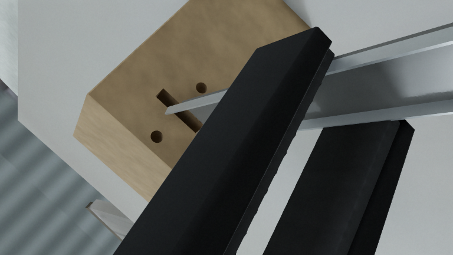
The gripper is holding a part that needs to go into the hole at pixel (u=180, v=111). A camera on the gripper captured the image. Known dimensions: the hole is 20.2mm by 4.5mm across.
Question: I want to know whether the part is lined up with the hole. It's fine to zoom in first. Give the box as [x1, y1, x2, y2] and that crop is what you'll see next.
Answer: [100, 70, 250, 220]
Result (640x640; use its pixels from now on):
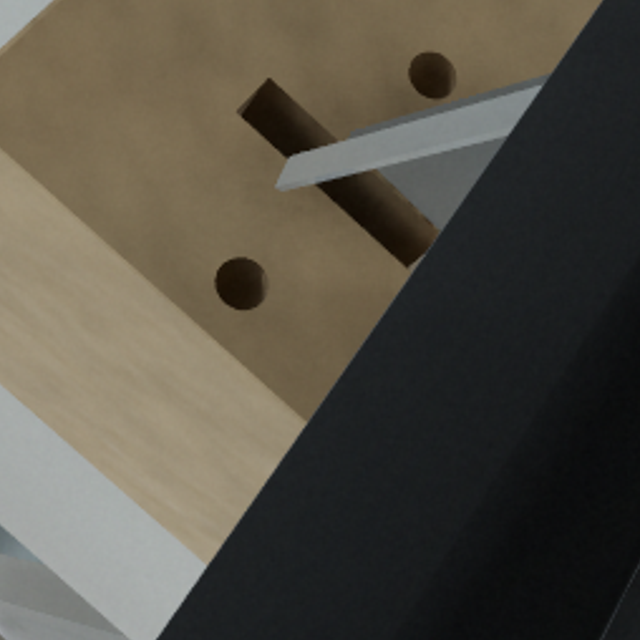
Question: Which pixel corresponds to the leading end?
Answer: [380, 227]
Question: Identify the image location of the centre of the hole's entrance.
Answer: [341, 175]
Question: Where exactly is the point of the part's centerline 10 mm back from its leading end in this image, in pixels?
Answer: [441, 215]
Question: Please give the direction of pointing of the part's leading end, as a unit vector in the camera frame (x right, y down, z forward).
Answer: [-0.54, 0.08, 0.84]
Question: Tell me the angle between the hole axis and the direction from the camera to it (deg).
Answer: 26°
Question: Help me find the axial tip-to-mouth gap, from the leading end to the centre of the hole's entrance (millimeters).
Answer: 5.3 mm
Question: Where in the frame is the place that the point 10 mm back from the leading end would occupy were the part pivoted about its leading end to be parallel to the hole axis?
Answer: [421, 190]
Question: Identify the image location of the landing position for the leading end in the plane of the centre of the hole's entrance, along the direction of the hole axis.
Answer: [361, 245]
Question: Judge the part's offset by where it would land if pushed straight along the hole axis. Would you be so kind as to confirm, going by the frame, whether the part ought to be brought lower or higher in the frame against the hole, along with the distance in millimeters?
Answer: Higher, 6.0 mm
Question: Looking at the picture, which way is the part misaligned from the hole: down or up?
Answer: Down
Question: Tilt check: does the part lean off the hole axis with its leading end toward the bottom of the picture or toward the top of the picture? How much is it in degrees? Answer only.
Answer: up, 10°
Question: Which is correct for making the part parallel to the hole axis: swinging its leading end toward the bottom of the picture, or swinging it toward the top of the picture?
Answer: down
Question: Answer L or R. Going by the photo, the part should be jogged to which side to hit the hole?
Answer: L
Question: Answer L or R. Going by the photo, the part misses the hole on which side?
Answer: R
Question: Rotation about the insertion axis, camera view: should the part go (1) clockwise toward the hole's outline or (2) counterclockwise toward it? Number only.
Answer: 1
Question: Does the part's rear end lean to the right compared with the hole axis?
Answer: yes
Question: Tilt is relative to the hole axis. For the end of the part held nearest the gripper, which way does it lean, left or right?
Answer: right
